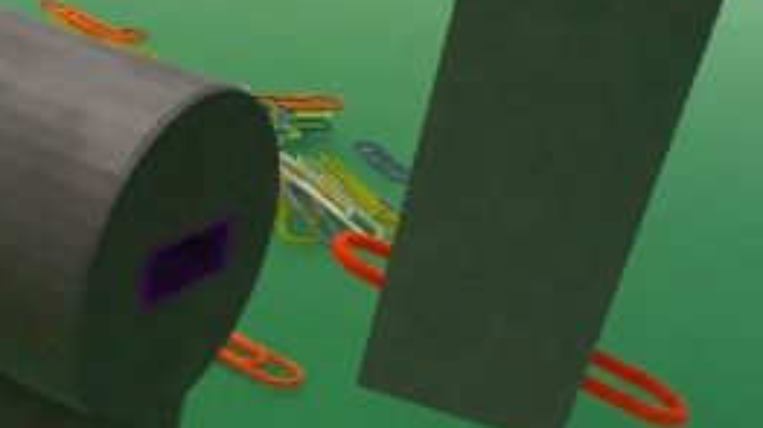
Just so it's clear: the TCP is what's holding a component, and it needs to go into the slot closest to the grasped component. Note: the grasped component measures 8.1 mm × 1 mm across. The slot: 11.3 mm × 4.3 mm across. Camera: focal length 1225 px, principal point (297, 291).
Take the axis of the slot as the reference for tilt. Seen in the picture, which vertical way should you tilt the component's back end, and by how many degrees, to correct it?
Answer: Up, 5°
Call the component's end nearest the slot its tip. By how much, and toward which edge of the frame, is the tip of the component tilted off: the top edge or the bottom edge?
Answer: 5° toward the top edge
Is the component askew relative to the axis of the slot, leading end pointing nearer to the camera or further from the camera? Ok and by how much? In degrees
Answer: 18° nearer
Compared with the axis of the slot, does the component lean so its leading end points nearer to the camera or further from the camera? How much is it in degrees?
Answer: 18° nearer
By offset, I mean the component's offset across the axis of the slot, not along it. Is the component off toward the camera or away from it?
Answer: toward
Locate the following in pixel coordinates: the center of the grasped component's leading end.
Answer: (331, 239)
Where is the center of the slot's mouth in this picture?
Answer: (189, 260)
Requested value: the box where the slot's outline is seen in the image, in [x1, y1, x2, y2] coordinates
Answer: [145, 219, 229, 304]
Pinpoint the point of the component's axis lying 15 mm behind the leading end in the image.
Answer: (522, 333)
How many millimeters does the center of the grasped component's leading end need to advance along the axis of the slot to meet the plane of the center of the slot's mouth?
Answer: 13.6 mm
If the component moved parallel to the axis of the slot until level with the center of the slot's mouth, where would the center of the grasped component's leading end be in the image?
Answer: (172, 178)
